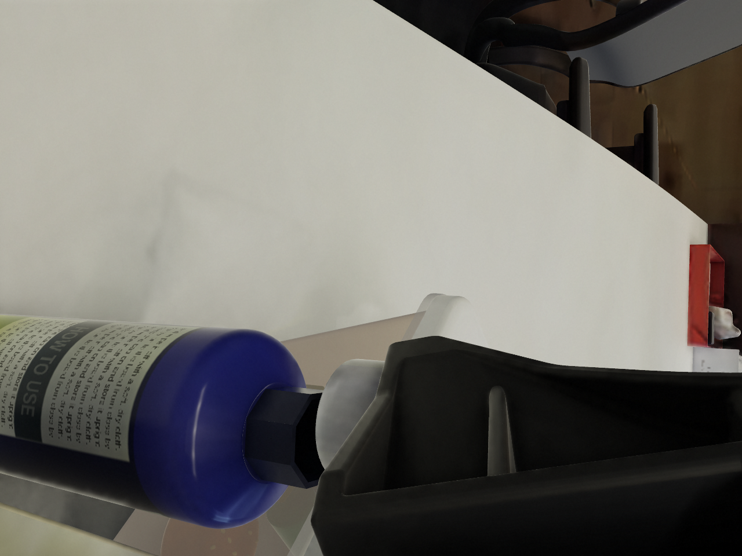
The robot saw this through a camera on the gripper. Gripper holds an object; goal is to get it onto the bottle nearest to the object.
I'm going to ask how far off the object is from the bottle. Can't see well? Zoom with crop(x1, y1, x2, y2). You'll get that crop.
crop(170, 286, 440, 556)
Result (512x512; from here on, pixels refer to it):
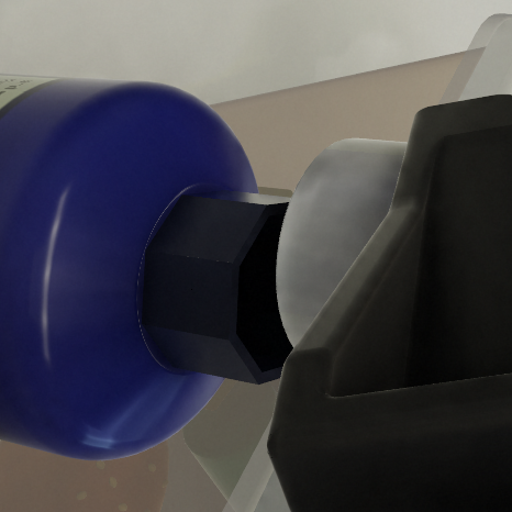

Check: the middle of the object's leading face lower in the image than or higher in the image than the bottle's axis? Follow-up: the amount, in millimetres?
6 mm higher

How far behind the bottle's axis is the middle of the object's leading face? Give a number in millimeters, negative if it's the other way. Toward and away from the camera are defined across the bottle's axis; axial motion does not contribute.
3

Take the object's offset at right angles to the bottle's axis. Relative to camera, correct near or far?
Near
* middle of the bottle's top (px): (284, 290)
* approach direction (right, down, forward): [-0.85, -0.01, 0.53]
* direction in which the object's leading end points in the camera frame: [-0.85, -0.02, 0.52]
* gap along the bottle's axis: 5 mm
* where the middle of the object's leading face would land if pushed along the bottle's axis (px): (305, 246)
